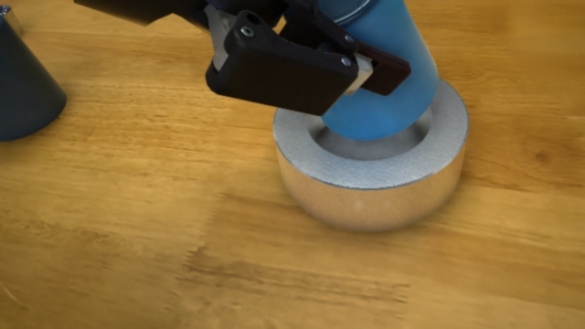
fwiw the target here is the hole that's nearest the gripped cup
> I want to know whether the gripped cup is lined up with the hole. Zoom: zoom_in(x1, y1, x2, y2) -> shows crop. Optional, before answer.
zoom_in(230, 0, 520, 290)
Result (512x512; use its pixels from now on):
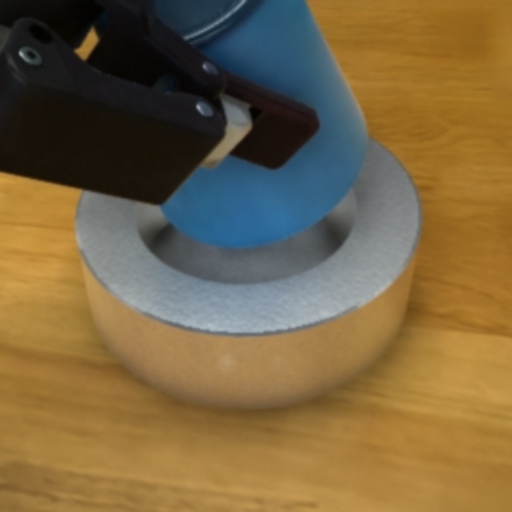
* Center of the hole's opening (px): [242, 204]
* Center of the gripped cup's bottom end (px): [255, 155]
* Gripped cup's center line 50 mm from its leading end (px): [213, 59]
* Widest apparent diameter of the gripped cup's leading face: 223 px
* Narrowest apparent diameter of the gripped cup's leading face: 166 px
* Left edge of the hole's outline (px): [134, 206]
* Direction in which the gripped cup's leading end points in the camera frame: [0.40, 0.47, 0.79]
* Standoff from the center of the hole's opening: 15.3 mm
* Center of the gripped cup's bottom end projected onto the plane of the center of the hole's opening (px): [255, 187]

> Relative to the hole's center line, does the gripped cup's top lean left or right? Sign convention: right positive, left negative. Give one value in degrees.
-15

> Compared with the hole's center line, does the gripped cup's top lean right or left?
Left

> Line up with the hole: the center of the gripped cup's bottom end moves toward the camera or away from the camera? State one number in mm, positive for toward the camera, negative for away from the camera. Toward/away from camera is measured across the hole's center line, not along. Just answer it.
9.2

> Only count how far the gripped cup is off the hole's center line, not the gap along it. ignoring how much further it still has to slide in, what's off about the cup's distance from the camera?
it's too far

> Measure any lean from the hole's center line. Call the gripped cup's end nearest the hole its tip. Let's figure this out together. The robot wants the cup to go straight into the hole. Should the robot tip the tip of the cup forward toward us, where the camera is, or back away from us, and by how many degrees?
Forward toward us, 14 degrees.

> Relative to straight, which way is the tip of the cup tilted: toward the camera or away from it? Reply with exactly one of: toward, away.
away
